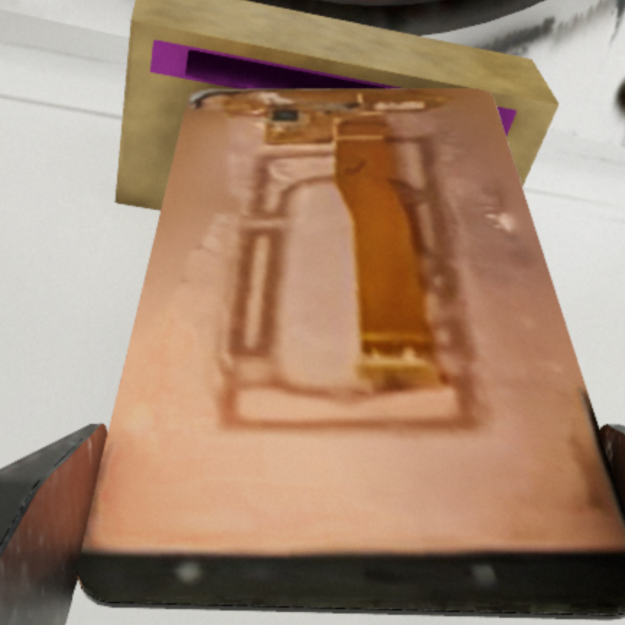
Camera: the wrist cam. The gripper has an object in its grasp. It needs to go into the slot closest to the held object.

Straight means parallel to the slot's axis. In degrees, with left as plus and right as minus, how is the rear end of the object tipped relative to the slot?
+4°
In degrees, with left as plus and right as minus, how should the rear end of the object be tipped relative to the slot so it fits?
-4°
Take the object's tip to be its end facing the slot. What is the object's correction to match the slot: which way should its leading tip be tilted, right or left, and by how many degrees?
Left, 4 degrees
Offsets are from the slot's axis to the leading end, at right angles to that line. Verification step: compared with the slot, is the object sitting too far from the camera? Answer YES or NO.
NO
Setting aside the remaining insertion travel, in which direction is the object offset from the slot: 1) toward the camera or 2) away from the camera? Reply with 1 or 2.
1
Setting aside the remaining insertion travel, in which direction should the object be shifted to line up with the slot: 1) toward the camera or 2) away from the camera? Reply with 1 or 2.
2
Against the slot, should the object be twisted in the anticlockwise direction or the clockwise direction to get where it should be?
clockwise
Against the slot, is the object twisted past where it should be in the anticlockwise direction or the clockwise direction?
anticlockwise
